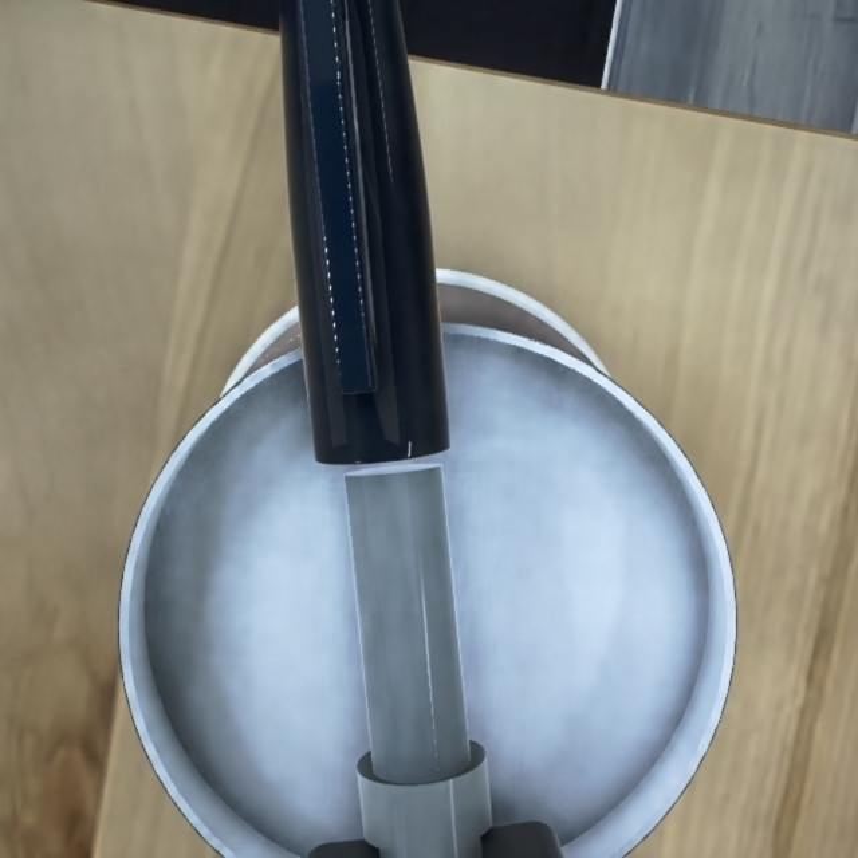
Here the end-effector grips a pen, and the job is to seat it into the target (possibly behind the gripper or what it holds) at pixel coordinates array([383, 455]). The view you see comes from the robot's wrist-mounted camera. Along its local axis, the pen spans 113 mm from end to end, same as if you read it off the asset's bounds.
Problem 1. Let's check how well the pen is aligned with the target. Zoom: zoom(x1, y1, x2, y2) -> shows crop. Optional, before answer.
zoom(80, 330, 510, 760)
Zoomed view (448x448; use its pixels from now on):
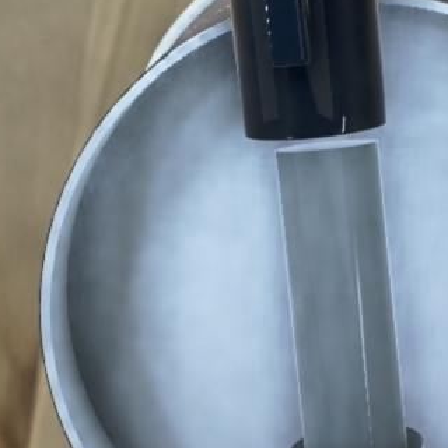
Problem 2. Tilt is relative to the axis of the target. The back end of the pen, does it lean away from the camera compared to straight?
No
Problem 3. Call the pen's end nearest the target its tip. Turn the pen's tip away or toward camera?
toward
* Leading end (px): (326, 145)
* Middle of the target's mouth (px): (316, 130)
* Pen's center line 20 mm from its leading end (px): (348, 372)
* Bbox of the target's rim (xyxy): [257, 123, 375, 139]
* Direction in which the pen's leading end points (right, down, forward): [-0.10, -0.99, -0.04]
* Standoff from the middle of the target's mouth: 1.3 mm
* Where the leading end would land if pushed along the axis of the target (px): (324, 130)
